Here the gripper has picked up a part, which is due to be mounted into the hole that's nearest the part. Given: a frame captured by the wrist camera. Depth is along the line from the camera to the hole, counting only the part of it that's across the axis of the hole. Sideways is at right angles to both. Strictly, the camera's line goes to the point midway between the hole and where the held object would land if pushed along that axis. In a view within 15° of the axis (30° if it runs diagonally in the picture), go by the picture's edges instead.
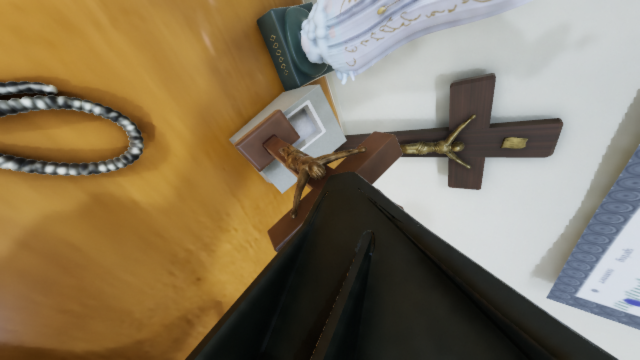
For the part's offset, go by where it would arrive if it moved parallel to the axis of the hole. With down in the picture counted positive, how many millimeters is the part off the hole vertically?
20.8 mm
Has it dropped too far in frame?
Yes
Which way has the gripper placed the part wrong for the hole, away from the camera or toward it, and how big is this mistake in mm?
Toward the camera, 24.1 mm.
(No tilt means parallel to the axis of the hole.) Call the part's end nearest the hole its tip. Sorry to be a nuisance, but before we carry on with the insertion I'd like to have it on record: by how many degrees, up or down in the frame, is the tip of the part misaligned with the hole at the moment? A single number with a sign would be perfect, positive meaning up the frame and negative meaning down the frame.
-3°
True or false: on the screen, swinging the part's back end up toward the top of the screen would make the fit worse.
True
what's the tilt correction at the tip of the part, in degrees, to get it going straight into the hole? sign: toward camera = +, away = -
+3°
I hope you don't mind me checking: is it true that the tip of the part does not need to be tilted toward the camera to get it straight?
No
